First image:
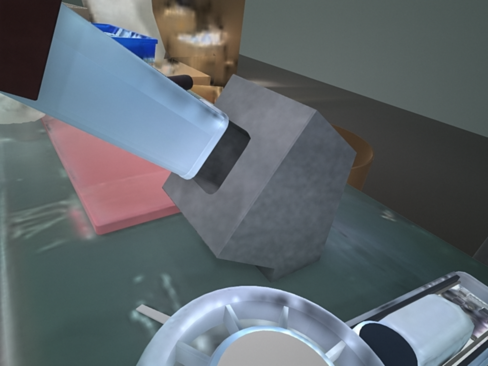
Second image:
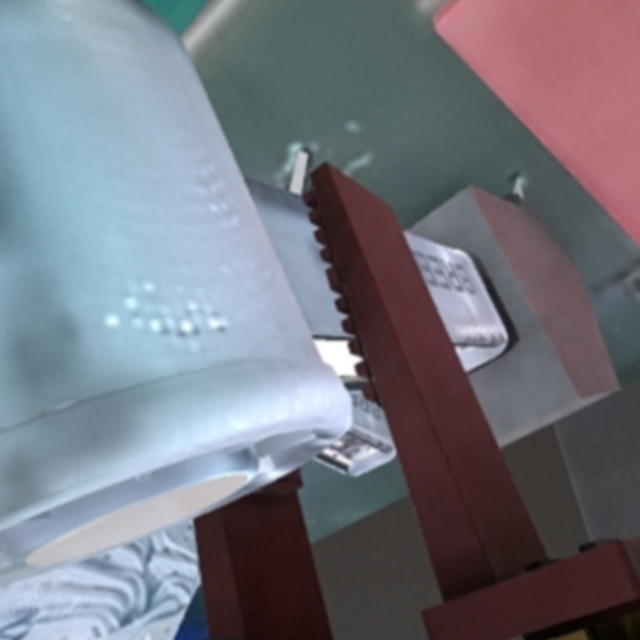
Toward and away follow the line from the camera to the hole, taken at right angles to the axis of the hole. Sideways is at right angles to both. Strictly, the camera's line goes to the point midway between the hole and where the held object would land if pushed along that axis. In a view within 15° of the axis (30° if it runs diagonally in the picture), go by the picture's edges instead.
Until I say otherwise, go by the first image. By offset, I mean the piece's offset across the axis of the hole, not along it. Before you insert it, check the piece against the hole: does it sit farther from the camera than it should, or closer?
Farther
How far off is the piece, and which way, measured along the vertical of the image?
2 mm toward the top
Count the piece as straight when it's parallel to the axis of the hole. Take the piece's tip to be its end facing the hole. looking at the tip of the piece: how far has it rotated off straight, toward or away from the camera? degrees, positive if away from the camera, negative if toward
-4°
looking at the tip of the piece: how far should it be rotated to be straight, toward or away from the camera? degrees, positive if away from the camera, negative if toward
+4°
